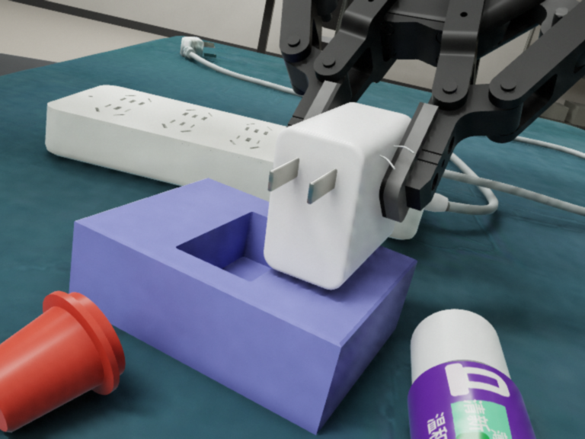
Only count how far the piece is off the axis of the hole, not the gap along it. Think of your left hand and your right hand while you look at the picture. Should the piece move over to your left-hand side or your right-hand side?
It should move over to the left-hand side.
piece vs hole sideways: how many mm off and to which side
29.3 mm, right
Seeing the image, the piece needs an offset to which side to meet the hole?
The left
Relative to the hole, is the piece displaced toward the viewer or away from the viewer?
Toward the viewer
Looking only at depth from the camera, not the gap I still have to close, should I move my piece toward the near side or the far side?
Toward the far side.
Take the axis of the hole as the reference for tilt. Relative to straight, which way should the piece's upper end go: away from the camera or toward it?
Its upper end should go away from the camera.
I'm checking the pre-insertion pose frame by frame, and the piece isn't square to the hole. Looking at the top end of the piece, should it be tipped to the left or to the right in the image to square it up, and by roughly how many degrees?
To the right, about 5°
